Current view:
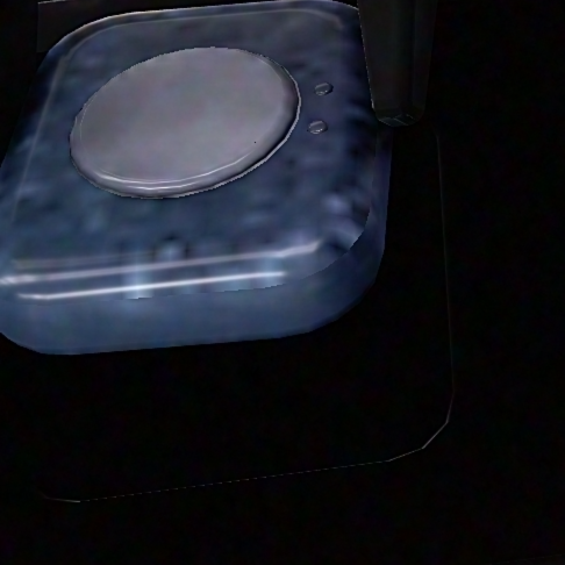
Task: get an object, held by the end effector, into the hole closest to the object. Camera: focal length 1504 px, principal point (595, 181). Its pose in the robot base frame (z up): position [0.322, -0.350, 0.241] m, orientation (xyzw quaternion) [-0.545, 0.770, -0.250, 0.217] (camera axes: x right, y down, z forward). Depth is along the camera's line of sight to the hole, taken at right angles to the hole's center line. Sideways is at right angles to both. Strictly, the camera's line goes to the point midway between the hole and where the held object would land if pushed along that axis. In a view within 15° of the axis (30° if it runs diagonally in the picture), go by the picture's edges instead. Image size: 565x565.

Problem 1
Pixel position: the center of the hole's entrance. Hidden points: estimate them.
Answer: (237, 268)
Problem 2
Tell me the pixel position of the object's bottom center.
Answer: (210, 193)
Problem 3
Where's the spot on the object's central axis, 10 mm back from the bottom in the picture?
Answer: (186, 121)
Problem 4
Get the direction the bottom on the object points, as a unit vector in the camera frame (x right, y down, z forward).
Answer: [0.07, 0.73, 0.68]
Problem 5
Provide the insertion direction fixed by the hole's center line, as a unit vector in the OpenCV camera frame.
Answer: [0.06, 0.62, 0.78]
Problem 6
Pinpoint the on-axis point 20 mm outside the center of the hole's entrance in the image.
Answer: (187, 152)
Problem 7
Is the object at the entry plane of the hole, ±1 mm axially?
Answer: No
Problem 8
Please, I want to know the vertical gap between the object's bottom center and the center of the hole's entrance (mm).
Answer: 10.5
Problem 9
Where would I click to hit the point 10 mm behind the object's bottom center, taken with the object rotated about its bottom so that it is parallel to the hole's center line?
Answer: (183, 132)
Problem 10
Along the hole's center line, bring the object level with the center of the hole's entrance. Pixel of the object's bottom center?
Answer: (235, 252)
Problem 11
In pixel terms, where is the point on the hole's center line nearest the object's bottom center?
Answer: (212, 210)
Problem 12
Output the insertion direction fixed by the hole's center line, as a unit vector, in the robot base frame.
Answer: [0.00, 0.00, -1.00]
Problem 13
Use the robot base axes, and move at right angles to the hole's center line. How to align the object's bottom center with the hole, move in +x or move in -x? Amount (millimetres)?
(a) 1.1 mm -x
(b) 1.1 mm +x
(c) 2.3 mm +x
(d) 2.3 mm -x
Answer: d
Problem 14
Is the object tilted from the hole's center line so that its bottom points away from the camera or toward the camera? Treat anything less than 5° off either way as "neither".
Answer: Toward
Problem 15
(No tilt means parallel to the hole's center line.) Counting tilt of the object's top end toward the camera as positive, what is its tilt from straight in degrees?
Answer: -8°
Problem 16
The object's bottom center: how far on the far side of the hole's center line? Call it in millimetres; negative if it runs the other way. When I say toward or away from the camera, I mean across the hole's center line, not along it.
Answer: 2.3
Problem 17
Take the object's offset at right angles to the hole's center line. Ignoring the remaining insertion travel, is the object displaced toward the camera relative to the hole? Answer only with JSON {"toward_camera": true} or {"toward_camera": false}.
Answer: {"toward_camera": false}
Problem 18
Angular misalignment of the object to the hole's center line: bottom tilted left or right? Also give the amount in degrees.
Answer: 4° left
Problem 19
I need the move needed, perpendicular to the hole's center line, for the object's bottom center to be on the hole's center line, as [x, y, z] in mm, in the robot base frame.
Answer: [-2.3, 0.2, 0.0]
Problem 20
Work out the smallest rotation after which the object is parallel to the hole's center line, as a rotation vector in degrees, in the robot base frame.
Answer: [-2, -8, 0]
